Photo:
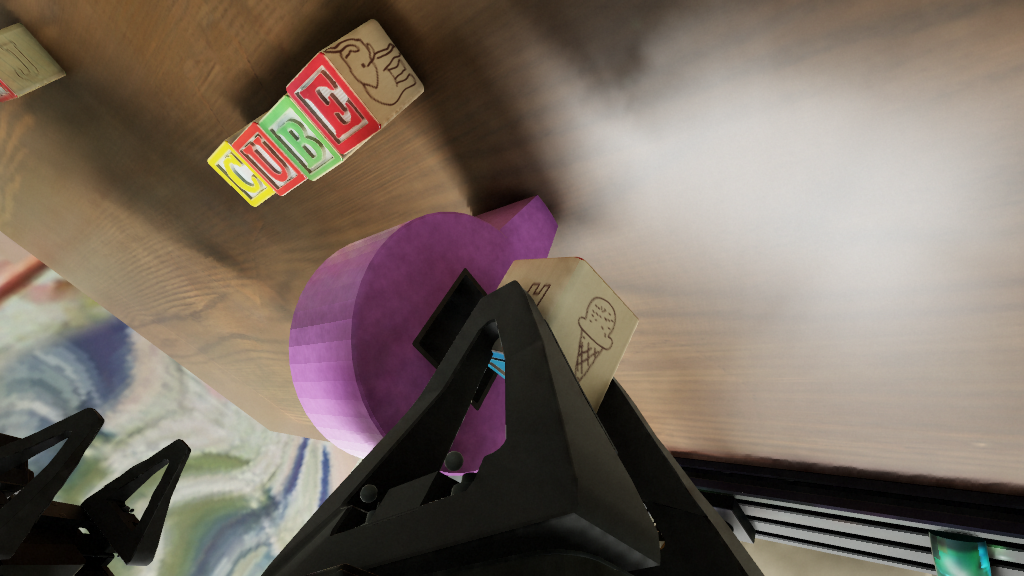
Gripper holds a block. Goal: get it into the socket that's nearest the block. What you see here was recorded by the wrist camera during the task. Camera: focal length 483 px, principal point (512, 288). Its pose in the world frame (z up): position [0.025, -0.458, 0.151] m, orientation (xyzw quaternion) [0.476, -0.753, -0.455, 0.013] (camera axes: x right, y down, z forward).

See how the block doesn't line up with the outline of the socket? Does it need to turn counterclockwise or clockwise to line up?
clockwise

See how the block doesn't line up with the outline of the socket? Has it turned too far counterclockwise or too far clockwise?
counterclockwise

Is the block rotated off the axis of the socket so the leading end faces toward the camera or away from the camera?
Away

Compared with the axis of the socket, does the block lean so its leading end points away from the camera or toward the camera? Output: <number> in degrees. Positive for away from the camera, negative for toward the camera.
+10

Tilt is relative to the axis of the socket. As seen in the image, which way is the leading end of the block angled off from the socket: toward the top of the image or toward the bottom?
top

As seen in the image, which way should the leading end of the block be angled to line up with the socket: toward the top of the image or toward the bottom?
bottom

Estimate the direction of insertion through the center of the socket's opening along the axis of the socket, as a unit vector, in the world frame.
[0.00, 1.00, 0.00]

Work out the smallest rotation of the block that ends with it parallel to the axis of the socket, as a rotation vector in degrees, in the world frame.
[13, 0, -1]

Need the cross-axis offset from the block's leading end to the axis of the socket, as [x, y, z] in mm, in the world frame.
[-2.0, 0.0, 0.0]

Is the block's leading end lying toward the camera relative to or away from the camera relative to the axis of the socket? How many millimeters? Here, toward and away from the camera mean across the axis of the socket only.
Toward, 1.4 mm

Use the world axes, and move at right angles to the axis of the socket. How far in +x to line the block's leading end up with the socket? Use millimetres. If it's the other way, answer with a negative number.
-2.0

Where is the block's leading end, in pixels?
(519, 329)

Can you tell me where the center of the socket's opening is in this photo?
(471, 338)

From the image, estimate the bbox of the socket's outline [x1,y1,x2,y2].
[418, 274, 515, 403]

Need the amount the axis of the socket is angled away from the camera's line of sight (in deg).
42°

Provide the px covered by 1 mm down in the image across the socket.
3.0

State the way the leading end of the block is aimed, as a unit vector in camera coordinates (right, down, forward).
[-0.60, -0.01, 0.80]

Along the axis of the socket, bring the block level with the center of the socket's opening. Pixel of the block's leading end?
(468, 334)

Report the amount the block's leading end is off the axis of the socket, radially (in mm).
2.0 mm
